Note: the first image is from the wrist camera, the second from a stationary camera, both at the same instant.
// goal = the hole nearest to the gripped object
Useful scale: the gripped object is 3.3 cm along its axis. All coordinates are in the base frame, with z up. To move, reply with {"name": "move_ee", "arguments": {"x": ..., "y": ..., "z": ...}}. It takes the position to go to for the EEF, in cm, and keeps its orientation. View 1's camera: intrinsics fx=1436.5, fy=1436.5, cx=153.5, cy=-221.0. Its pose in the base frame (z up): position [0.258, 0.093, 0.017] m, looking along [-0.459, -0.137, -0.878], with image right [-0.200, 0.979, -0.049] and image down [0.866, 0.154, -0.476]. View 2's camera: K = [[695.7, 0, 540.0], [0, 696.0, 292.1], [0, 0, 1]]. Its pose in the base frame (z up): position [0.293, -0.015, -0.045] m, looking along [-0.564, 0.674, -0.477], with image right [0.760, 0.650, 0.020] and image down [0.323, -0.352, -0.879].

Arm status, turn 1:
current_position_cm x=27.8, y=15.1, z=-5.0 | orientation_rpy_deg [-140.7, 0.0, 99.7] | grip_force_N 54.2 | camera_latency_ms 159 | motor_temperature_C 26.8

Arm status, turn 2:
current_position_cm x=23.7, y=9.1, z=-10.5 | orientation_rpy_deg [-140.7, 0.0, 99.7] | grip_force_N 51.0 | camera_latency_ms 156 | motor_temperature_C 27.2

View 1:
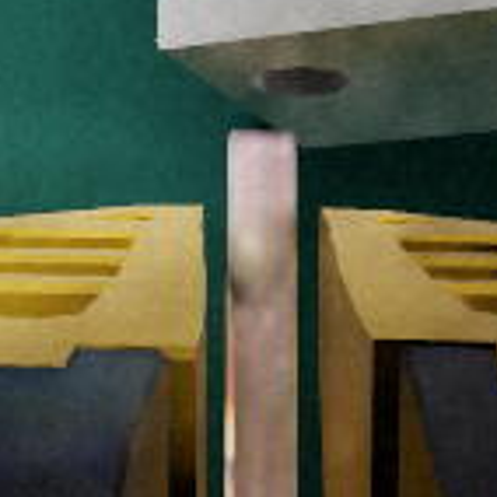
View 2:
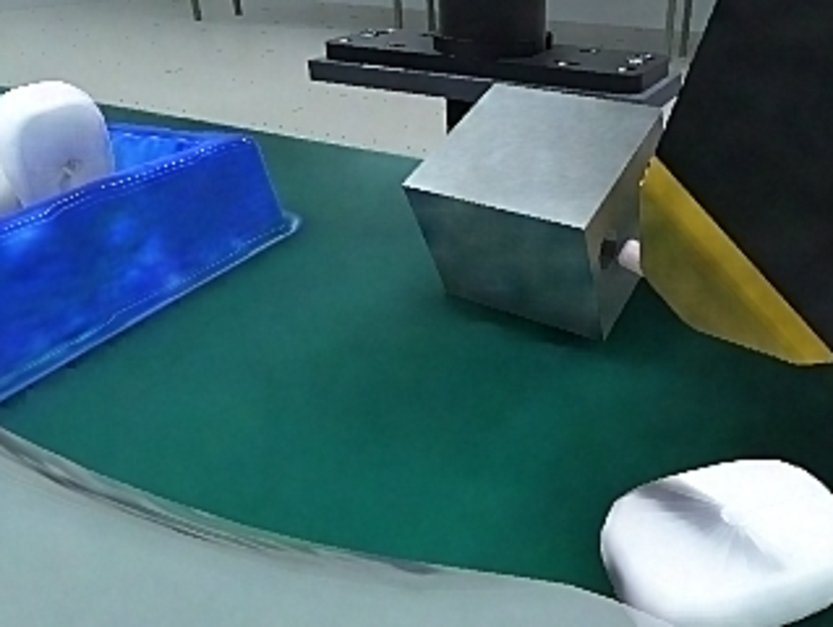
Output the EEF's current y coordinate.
9.1 cm
